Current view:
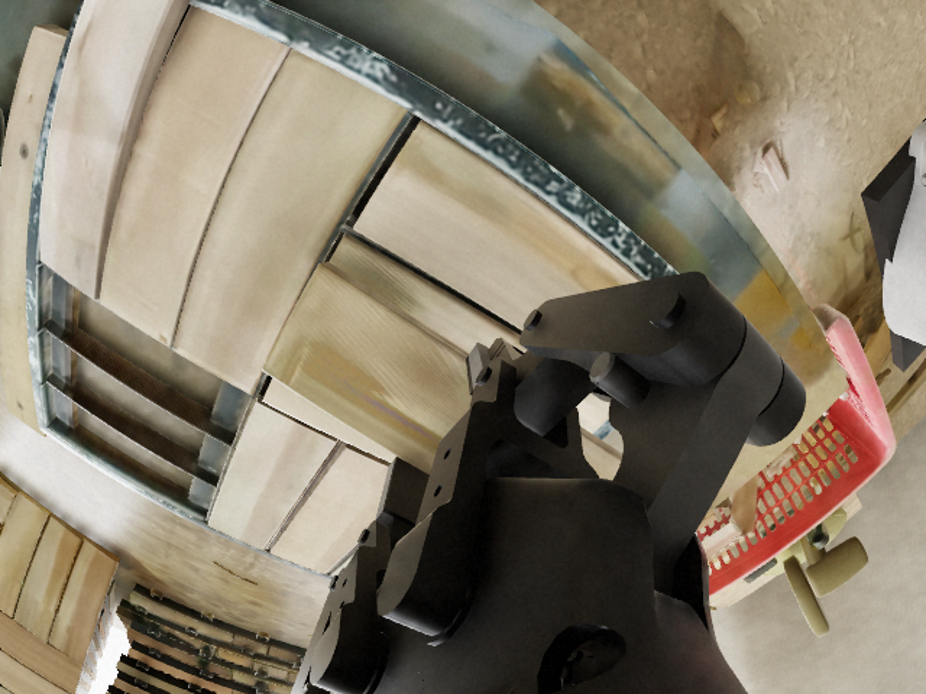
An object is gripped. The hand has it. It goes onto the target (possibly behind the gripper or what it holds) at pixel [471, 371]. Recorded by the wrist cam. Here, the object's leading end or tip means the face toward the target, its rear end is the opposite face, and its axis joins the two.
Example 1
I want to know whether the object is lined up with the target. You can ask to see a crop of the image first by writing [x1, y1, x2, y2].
[170, 50, 720, 600]
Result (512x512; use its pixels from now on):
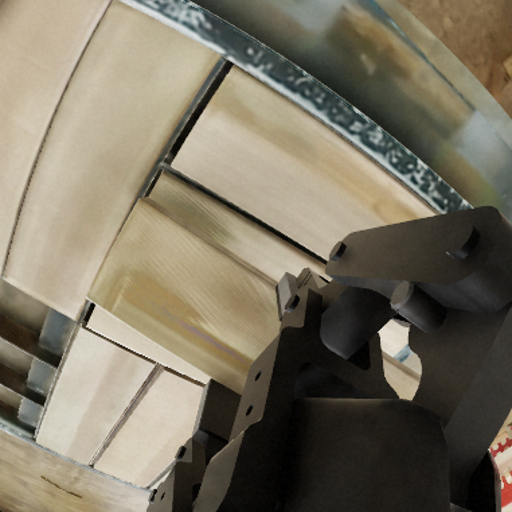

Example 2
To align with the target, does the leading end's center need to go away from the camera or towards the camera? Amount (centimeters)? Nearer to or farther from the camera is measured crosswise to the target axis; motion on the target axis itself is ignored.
0.2 cm towards

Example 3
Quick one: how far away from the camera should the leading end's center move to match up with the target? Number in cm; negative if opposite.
-0.2

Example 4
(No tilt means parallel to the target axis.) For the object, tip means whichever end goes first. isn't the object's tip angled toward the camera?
no

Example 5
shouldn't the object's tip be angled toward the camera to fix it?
yes

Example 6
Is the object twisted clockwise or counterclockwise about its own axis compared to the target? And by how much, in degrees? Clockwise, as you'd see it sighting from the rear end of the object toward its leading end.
0.2 degrees clockwise
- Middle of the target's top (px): (281, 298)
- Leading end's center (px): (275, 343)
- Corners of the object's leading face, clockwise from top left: (148, 195), (435, 384), (373, 452), (96, 289)
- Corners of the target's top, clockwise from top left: (161, 171), (423, 330), (362, 384), (114, 259)
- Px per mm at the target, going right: 2.2
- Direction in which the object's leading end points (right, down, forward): [-0.02, -0.25, 0.97]
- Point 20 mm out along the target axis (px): (283, 327)
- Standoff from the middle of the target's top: 2.7 cm
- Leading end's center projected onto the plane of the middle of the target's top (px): (273, 303)
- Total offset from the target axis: 0.4 cm
